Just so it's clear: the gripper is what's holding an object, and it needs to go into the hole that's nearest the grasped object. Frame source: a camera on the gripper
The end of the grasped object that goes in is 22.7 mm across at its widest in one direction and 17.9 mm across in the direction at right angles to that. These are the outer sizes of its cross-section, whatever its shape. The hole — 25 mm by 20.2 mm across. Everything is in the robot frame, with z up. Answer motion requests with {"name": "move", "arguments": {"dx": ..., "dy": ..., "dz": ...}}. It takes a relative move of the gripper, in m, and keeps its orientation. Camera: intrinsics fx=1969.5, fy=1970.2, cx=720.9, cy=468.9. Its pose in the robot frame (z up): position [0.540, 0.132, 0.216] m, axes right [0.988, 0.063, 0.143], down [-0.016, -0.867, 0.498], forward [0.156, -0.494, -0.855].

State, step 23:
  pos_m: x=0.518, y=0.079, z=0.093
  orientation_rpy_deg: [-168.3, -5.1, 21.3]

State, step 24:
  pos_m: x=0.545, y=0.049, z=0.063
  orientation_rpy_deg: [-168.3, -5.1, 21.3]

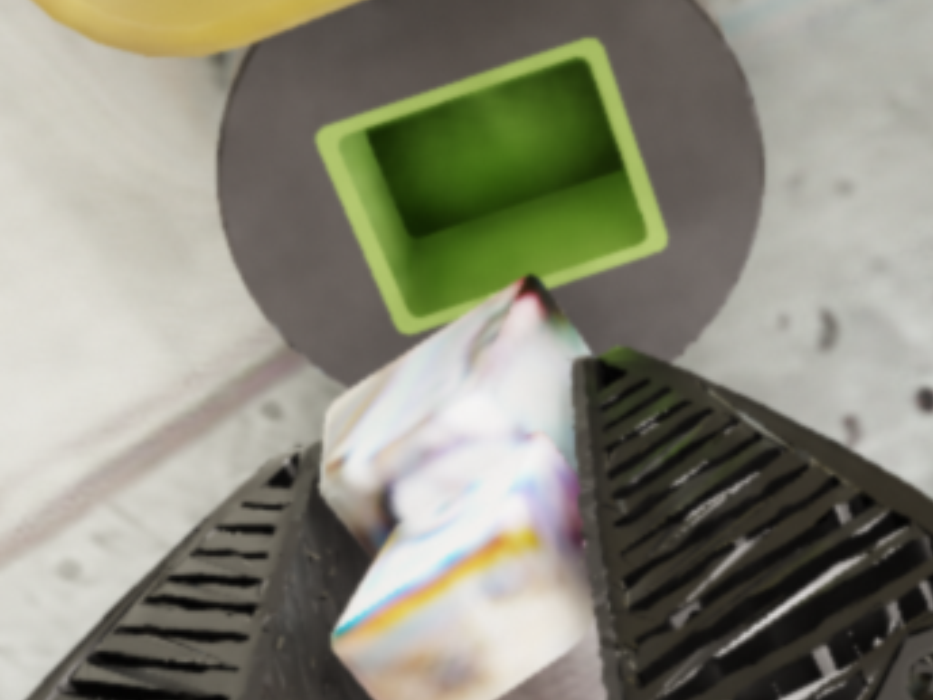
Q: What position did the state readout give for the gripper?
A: x=0.545, y=0.049, z=0.063
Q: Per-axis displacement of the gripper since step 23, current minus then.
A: x=0.027, y=-0.030, z=-0.030
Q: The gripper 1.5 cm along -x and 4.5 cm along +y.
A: {"name": "move", "arguments": {"dx": -0.015, "dy": 0.045, "dz": 0.000}}
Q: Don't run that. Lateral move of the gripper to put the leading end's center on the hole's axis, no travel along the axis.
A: {"name": "move", "arguments": {"dx": 0.002, "dy": 0.012, "dz": 0.000}}
